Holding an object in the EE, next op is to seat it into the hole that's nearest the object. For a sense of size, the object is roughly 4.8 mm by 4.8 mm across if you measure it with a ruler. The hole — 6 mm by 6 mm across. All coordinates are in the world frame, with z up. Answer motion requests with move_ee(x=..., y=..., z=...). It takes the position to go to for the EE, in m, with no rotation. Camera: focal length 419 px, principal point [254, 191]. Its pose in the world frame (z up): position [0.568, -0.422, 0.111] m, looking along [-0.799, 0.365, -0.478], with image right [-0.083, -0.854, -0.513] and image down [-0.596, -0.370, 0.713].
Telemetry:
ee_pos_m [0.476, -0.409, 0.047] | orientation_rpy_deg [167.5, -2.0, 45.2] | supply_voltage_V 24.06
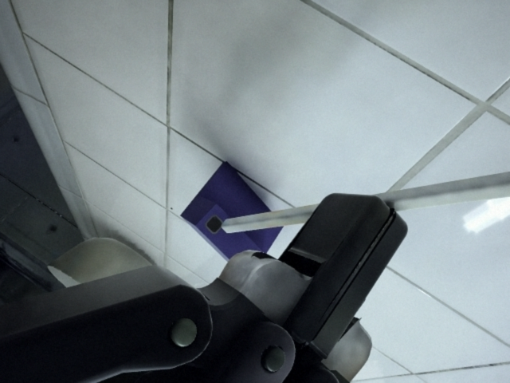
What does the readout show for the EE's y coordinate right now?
-0.409 m
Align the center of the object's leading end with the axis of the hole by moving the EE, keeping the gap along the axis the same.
move_ee(x=0.474, y=-0.410, z=0.049)
